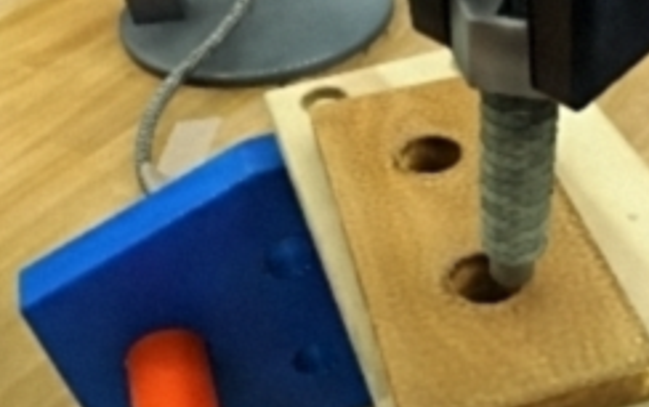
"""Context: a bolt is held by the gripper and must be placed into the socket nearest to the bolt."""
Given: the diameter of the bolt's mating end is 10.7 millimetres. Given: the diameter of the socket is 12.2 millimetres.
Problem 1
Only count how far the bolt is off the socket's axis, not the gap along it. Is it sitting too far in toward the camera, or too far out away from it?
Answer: Too far in toward the camera
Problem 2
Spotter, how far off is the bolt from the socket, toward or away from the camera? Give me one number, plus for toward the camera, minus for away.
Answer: +1.8 mm
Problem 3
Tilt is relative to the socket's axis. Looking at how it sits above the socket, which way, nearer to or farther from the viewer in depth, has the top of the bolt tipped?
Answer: Toward the viewer
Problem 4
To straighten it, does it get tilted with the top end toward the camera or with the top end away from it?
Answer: Top away
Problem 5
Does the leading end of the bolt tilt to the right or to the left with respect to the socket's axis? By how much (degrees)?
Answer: 2.4° left
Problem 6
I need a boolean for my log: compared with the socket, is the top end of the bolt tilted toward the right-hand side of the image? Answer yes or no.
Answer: yes
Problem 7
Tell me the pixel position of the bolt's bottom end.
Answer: (512, 272)
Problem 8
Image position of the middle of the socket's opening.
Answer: (487, 276)
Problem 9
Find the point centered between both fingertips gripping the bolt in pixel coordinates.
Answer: (542, 32)
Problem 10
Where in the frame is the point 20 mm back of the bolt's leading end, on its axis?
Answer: (516, 180)
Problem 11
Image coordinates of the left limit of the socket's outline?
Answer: (451, 277)
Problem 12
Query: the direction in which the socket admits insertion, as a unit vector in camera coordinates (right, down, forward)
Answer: [0.03, 0.68, 0.73]
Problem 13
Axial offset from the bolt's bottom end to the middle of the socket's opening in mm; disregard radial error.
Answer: 2.6 mm
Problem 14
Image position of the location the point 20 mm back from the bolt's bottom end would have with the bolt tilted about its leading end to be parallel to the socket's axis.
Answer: (510, 177)
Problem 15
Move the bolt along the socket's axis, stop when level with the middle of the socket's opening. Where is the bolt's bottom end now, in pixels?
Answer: (512, 283)
